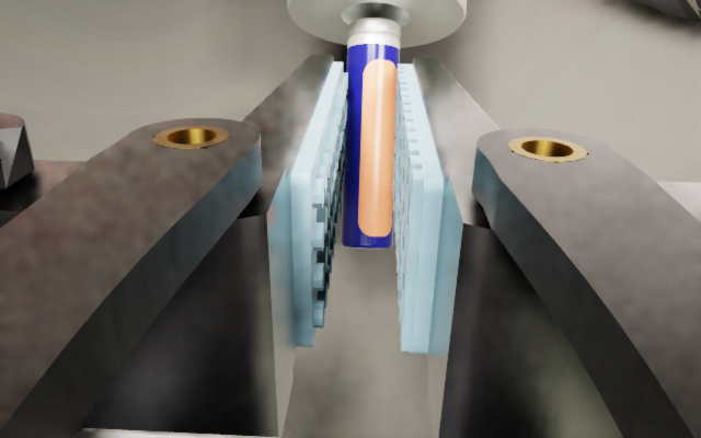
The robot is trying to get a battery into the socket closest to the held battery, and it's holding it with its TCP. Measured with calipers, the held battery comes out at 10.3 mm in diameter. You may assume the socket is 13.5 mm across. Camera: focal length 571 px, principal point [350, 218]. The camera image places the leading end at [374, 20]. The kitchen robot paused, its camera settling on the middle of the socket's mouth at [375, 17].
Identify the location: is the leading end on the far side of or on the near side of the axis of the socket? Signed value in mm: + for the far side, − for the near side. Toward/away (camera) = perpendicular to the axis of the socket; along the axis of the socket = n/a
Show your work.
Leading end at [374, 20], socket at [375, 17]
Gap along the axis ≈ 0.5 mm
Pushed straight in, it lands at [374, 17]
Its miss has a component of 0.1 px to the far side
Scale that way ≈ 2.1 px/mm
Offset = 0.1 / 2.1 = 0.0 mm
Answer: 0.0
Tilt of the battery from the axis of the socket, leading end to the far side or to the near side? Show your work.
If it were straight, the battery would be seen about 68° from end-on
It's seen about 72° from end-on
Its tail end leans 72 - 68 = 4° to the far side, so its leading end points to the near side
Answer: near side
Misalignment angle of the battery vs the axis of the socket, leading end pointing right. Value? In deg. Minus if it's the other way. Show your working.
Leading end at [374, 20]
30 mm back along its center line: [369, 173]
If it were straight, that would be at [365, 172]
The difference has a component of 3.4 px right
At about 5.14 px/mm, that's 3.4 / 5.14 = 0.7 mm
Its tail end leans asin(0.7 / 30) = 1° that way, so its leading end points left
Answer: -1
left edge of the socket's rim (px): [341, 15]
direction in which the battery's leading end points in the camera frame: [0.03, -1.00, -0.03]
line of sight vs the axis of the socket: 67°
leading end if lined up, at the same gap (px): [375, 20]
